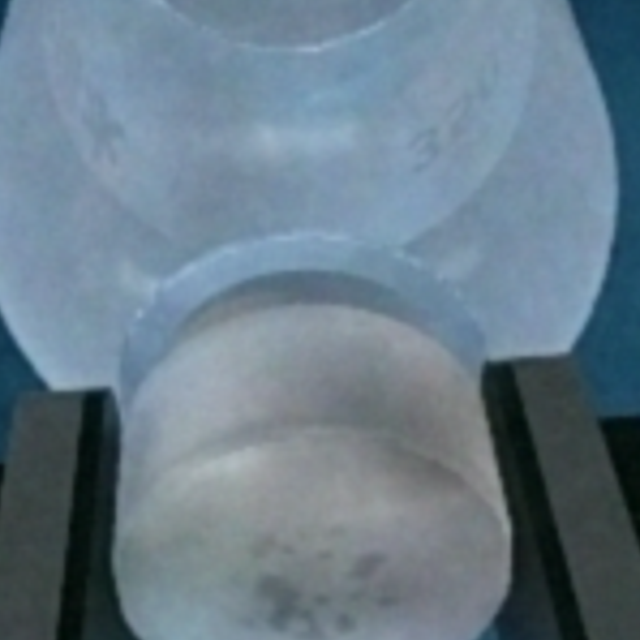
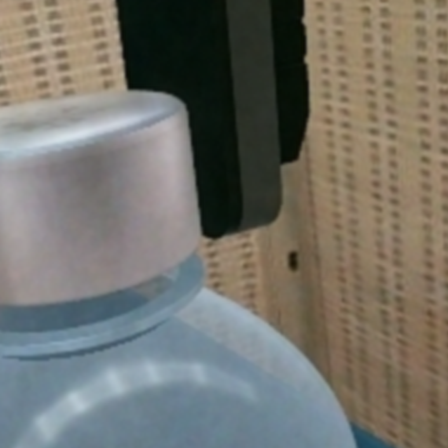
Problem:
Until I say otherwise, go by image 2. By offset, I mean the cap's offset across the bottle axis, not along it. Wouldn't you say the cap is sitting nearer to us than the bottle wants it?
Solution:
Yes

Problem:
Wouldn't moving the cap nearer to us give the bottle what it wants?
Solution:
No

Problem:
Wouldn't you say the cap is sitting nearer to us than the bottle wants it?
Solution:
Yes
